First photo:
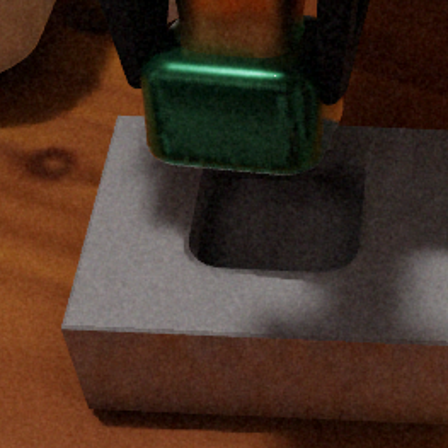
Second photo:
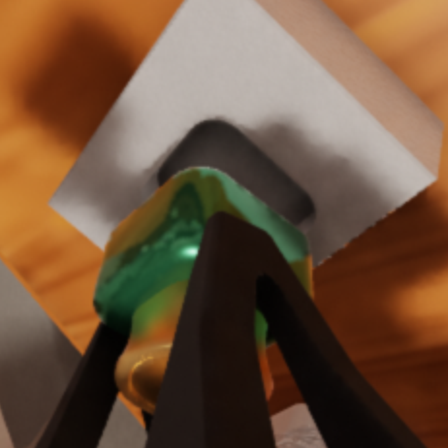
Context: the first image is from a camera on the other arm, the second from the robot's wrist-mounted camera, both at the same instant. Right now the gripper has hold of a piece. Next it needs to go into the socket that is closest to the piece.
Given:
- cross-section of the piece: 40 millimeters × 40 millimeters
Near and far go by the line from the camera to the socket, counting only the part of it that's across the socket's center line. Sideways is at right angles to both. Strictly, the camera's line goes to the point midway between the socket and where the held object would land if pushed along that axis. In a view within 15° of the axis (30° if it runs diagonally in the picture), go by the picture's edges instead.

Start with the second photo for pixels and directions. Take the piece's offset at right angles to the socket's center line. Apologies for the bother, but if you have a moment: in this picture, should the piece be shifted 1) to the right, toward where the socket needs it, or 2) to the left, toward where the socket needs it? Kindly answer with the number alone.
2
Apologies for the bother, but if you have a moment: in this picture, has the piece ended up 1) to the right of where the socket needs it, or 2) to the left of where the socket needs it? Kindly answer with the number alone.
1
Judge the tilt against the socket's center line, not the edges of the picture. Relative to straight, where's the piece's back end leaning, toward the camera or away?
It's leaning away from the camera.
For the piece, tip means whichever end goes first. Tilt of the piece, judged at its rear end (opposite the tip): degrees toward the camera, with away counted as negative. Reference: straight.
-3.8°
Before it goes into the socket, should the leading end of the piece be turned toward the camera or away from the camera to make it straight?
away
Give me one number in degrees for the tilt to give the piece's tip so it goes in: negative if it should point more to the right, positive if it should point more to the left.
-18.4°
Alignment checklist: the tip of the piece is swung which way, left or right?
left
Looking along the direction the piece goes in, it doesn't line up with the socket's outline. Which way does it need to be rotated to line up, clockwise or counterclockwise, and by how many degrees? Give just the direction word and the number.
counterclockwise 6.2
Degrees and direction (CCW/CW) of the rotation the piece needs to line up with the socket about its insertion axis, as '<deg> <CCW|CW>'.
6.2 CCW
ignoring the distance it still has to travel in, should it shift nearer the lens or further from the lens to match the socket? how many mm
further from the lens, 5.5 mm
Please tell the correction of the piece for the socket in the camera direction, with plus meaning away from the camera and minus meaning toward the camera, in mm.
+5.5 mm
